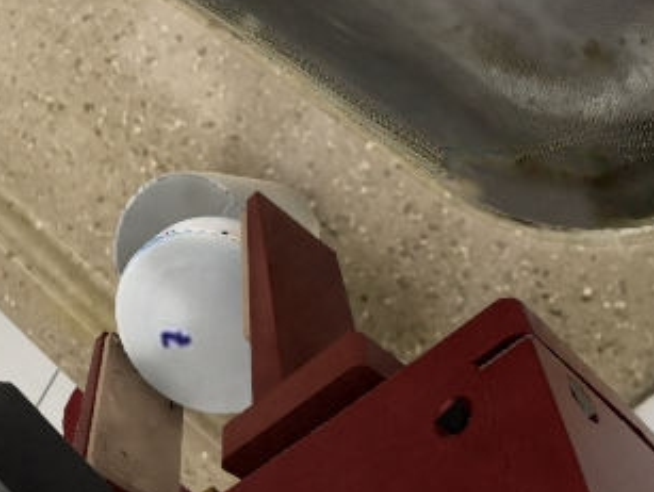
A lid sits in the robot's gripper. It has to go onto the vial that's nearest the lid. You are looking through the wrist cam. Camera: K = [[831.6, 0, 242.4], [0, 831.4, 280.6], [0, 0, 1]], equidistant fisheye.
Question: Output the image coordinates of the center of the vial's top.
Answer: (182, 254)
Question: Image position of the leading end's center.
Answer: (219, 309)
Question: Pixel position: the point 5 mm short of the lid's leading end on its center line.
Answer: (212, 317)
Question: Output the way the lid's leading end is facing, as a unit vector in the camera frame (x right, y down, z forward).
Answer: [0.30, -0.33, 0.89]
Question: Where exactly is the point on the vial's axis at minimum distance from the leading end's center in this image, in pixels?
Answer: (166, 257)
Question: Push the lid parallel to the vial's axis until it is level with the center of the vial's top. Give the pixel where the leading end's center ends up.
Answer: (234, 304)
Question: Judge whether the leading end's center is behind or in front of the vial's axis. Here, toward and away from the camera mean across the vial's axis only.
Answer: In front
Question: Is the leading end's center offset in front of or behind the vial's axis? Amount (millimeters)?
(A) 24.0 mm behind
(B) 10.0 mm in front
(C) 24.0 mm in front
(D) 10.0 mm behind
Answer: B
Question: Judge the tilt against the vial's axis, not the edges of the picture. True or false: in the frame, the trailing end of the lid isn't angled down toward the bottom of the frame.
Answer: False
